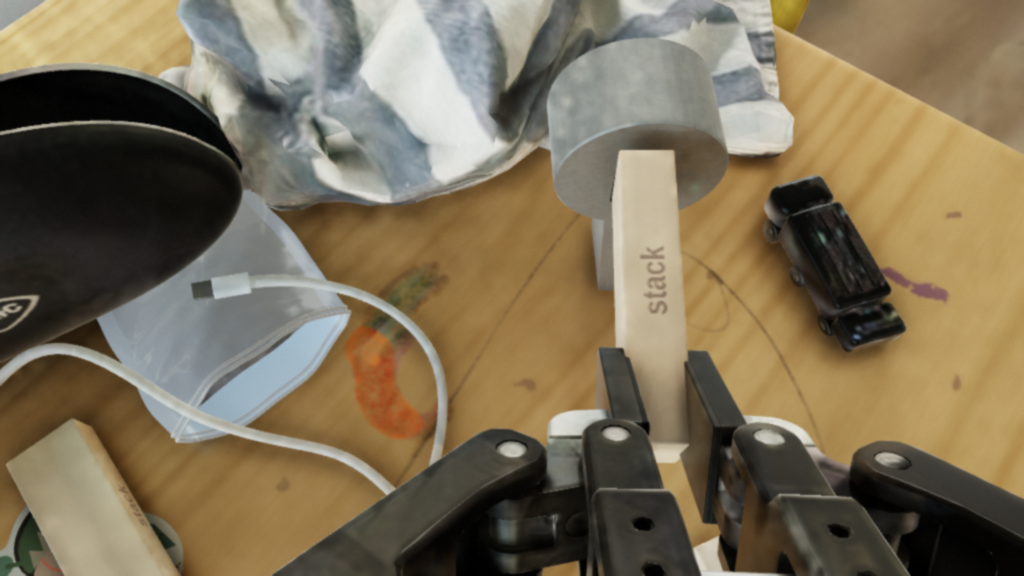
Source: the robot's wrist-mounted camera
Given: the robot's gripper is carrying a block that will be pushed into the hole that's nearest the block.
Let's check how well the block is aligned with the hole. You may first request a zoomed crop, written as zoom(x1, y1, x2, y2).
zoom(420, 20, 910, 510)
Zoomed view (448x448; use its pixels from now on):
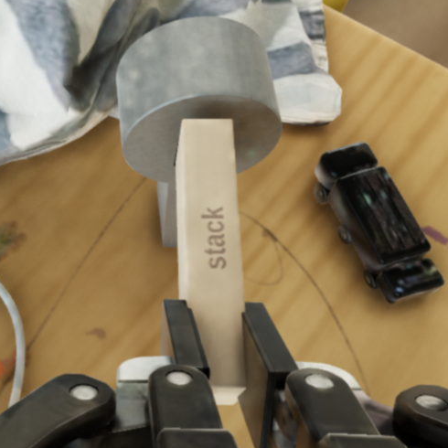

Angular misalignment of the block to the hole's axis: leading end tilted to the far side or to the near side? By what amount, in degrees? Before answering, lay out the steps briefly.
If it were straight, the block would be seen about 57° from end-on
It's seen about 58° from end-on
Its rear end leans 58 - 57 = 1° to the far side, so its leading end points to the near side
Final answer: near side, 1 degree

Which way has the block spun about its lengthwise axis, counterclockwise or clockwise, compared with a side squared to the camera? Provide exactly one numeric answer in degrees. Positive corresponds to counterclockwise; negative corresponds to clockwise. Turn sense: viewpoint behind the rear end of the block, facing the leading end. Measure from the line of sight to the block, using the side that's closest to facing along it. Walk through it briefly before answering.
Across its leading end, its midline runs from (178, 141) to (226, 141)
Square to the camera, that would run from (178, 142) to (226, 139)
So it's rolled about 8° clockwise
Final answer: -8

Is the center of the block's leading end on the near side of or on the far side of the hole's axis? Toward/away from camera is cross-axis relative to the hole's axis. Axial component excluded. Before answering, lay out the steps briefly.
Leading end at (202, 141), hole at (201, 144)
Gap along the axis ≈ 6.9 mm
Pushed straight in, it lands at (199, 122)
Its miss has a component of 22.1 px to the near side
Scale that way ≈ 1.82 px/mm
Offset = 22.1 / 1.82 = 12.1 mm
Final answer: near side

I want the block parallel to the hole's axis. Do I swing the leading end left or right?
left

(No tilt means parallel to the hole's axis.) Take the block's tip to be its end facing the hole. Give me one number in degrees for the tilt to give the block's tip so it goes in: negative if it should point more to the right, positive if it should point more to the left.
+5°

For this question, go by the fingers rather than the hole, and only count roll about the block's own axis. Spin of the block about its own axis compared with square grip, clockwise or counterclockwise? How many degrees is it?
counterclockwise, 2 degrees

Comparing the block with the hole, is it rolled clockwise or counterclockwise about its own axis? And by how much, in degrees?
counterclockwise, 2 degrees

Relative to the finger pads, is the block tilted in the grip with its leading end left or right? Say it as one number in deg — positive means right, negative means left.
0

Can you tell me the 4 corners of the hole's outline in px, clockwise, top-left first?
(182, 121), (232, 119), (218, 164), (173, 166)

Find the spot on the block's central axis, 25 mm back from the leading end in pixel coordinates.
(205, 216)

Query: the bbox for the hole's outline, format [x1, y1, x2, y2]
[173, 119, 232, 166]

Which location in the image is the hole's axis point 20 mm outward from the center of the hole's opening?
(209, 198)

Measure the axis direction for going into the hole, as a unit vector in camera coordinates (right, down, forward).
[-0.04, -0.90, 0.43]

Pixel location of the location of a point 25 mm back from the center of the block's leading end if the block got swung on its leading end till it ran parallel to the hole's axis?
(213, 214)

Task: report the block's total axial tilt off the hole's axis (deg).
5 degrees
